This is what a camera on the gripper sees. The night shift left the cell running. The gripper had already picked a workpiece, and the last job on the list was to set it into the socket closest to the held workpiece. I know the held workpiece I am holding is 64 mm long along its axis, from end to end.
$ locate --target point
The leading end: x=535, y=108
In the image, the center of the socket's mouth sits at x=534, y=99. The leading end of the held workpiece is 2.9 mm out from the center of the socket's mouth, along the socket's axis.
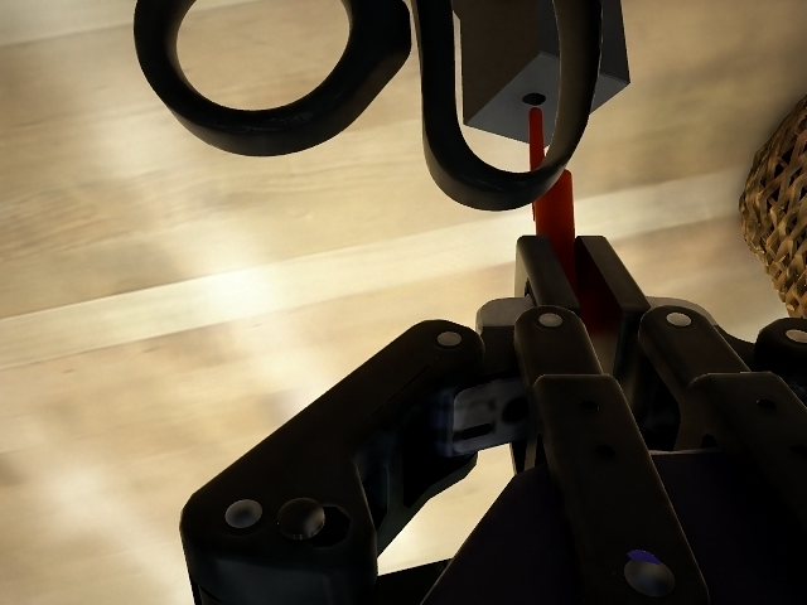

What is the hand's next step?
It's lined up and straight, so guide it straight in.
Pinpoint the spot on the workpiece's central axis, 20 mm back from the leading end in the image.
x=538, y=175
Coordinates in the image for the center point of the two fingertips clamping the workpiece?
x=556, y=271
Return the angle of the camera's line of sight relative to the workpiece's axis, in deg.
56
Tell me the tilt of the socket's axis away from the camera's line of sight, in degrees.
56
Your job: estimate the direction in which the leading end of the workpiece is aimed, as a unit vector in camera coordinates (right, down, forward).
[0.02, -0.95, 0.33]
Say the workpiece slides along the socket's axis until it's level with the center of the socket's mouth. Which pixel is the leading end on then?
x=534, y=99
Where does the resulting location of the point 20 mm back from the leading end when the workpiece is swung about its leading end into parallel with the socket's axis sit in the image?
x=539, y=176
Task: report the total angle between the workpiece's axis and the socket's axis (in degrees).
1
